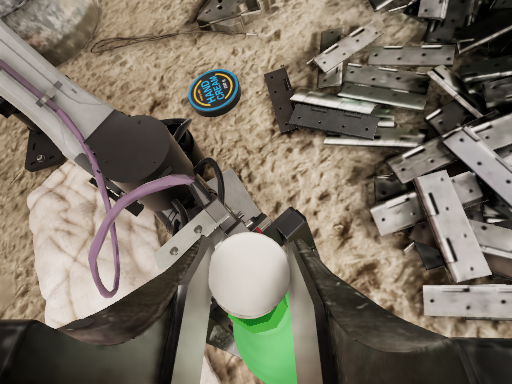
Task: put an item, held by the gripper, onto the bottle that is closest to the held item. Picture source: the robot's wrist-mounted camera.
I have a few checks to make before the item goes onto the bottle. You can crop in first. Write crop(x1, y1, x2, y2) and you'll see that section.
crop(150, 200, 310, 360)
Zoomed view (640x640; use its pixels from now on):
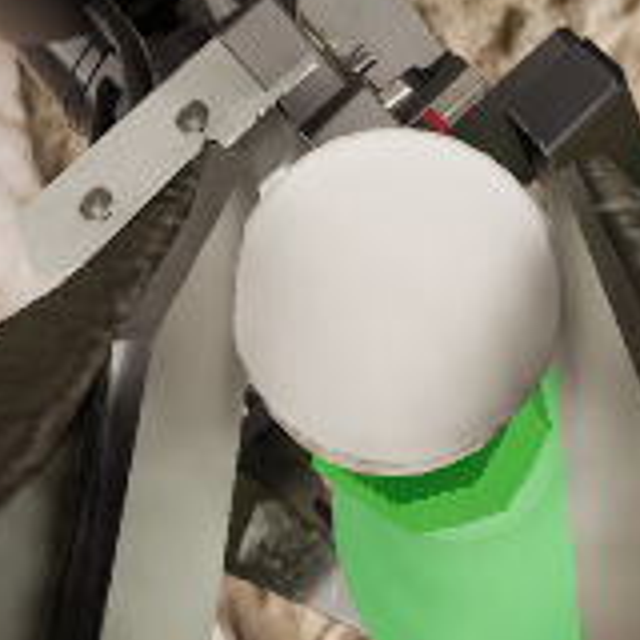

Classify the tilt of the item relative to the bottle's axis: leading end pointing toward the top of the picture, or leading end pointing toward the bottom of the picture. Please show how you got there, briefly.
Leading end at (393, 315)
10 mm back along its center line: (395, 298)
If it were straight, that would be at (366, 290)
The difference has a component of 8.1 px toward the bottom of the picture
At about 10.77 px/mm, that's 8.1 / 10.77 = 0.8 mm
Its tail end leans asin(0.8 / 10) = 5° that way, so its leading end points toward the top of the picture
So: Up

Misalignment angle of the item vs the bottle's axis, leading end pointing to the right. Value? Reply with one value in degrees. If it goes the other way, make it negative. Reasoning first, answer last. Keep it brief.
Leading end at (393, 315)
10 mm back along its center line: (395, 298)
If it were straight, that would be at (366, 290)
The difference has a component of 28.6 px to the right
At about 10.5 px/mm, that's 28.6 / 10.5 = 2.7 mm
Its tail end leans asin(2.7 / 10) = 16° that way, so its leading end points to the left
So: -16

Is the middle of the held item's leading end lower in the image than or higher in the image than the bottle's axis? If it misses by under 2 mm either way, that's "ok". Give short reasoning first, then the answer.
Leading end at (393, 315), bottle at (413, 393)
Gap along the axis ≈ 8.1 mm
Pushed straight on, it lands at (412, 333)
Its miss has a component of 59.9 px toward the top of the picture
Scale that way ≈ 9.93 px/mm
Offset = 59.9 / 9.93 = 6.0 mm
So: Higher
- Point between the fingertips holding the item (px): (399, 142)
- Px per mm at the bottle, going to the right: 9.6
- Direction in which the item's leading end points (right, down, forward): [-0.04, 0.37, 0.93]
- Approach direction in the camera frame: [0.23, 0.43, 0.87]
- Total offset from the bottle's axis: 6.0 mm
